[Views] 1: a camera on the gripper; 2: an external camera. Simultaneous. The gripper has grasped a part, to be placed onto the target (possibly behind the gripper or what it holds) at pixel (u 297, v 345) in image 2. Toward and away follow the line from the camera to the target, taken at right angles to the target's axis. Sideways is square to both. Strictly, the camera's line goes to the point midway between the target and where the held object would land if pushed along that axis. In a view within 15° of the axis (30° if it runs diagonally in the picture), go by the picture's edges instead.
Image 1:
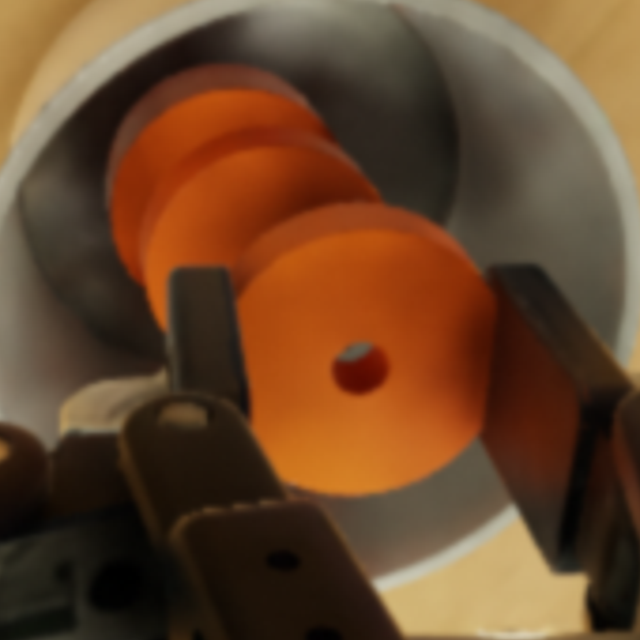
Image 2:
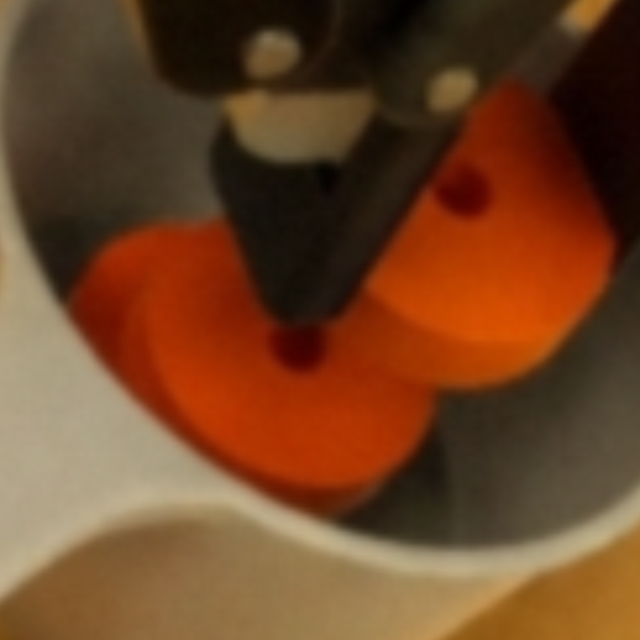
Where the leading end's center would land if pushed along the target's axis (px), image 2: (344, 345)
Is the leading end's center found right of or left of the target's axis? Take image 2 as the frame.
Right
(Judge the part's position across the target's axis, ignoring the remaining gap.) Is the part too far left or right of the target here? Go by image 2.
right
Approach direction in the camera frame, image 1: [-0.10, -0.43, 0.90]
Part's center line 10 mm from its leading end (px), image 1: (360, 369)
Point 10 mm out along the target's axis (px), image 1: (284, 295)
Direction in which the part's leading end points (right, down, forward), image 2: [-0.39, 0.38, 0.84]
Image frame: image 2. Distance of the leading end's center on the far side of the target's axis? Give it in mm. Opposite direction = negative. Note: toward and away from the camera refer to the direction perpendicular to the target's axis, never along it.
4.4
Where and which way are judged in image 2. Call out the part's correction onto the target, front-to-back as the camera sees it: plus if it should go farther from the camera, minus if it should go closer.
-4.4 mm
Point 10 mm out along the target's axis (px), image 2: (331, 299)
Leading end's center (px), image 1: (348, 335)
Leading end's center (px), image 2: (425, 241)
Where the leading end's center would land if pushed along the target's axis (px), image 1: (313, 271)
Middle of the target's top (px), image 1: (271, 268)
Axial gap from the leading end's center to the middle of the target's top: 22.0 mm
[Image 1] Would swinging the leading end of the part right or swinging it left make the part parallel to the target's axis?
Left
